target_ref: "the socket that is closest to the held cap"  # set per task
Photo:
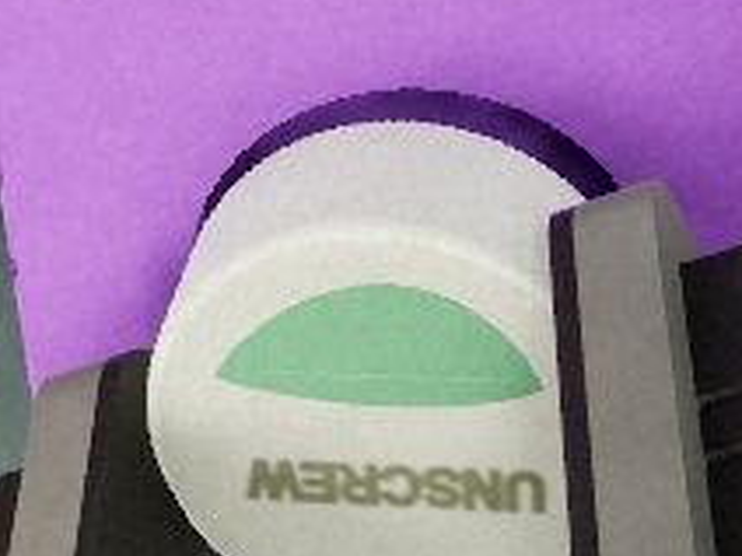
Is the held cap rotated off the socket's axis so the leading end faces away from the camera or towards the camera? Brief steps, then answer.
If it were straight, the held cap would be seen about 36° from end-on
It's seen about 33° from end-on
Its rear end leans 36 - 33 = 3° towards the camera, so its leading end points away from the camera
=> away
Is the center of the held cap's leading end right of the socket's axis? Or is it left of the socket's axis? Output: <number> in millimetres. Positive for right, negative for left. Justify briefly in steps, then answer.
Leading end at (411, 326), socket at (418, 292)
Gap along the axis ≈ 4.0 mm
Pushed straight in, it lands at (415, 293)
Its miss has a component of 3.7 px left
Scale that way ≈ 14.26 px/mm
Offset = 3.7 / 14.26 = 0.3 mm
=> -0.3
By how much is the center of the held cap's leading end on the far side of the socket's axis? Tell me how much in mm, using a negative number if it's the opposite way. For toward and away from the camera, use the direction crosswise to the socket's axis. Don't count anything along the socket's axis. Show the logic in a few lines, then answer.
Leading end at (411, 326), socket at (418, 292)
Gap along the axis ≈ 4.0 mm
Pushed straight in, it lands at (415, 293)
Its miss has a component of 1.7 px away from the camera
Scale that way ≈ 11.7 px/mm
Offset = 1.7 / 11.7 = 0.1 mm
=> 0.1
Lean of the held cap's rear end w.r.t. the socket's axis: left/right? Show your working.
Leading end at (411, 326)
10 mm back along its center line: (391, 407)
If it were straight, that would be at (402, 416)
The difference has a component of 12.2 px left
At about 15.45 px/mm, that's 12.2 / 15.45 = 0.8 mm
Its rear end leans asin(0.8 / 10) = 5° that way, so its leading end points right
=> left
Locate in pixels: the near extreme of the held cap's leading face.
(433, 121)
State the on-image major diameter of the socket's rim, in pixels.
465 px
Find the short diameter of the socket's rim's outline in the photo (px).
380 px
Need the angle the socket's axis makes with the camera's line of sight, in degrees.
35°
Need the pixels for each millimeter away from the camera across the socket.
11.7
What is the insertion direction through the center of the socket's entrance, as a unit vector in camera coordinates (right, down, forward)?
[0.09, -0.56, 0.82]
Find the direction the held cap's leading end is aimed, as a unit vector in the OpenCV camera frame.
[0.16, -0.51, 0.85]
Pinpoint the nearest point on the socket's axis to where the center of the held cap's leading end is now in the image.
(415, 325)
